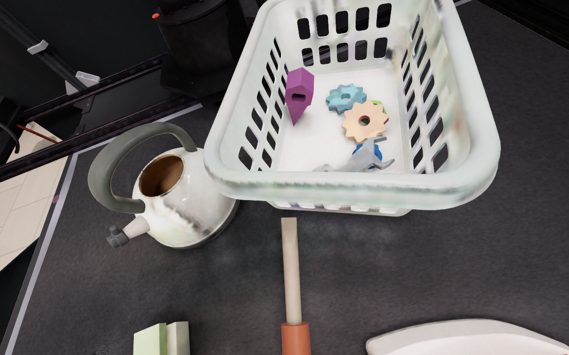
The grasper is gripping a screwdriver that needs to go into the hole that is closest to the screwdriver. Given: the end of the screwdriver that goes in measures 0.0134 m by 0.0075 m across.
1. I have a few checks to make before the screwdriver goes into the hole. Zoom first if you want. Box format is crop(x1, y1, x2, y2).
crop(160, 20, 450, 310)
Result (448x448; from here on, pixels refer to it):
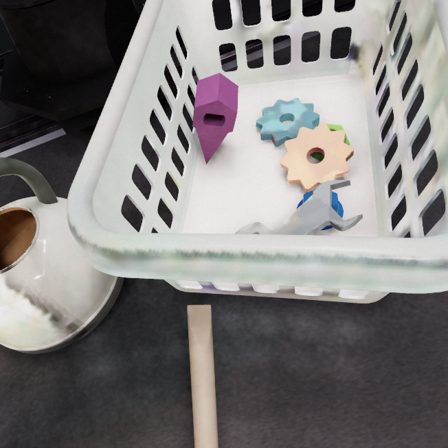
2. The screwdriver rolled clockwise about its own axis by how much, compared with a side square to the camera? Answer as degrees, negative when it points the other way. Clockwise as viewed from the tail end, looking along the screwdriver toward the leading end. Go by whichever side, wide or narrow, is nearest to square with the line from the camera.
8
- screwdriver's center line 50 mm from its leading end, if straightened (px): (191,403)
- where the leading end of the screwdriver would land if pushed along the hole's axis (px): (213,117)
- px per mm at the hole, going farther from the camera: 1.0
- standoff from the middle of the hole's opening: 149.7 mm
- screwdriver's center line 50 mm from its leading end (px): (204,403)
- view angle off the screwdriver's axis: 76°
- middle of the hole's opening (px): (214,120)
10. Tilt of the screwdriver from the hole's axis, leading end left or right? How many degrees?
left, 7°
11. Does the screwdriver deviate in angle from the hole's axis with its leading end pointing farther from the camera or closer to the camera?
closer
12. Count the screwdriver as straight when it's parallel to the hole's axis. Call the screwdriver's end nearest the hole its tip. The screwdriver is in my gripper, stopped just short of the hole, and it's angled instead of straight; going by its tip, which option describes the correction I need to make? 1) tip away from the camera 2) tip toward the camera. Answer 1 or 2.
1
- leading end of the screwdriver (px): (198,305)
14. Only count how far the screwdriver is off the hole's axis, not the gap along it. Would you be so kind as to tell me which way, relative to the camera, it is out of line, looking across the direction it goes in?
Toward the camera
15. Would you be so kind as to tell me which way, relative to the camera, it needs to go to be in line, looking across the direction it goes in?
Away from the camera
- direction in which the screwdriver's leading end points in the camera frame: [-0.05, -0.91, 0.41]
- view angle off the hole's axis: 41°
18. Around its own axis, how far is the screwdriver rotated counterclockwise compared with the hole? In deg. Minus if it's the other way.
-2
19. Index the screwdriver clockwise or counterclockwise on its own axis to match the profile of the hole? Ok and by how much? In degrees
counterclockwise, 2°
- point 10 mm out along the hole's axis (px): (213,129)
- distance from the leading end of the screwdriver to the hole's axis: 2.0 mm
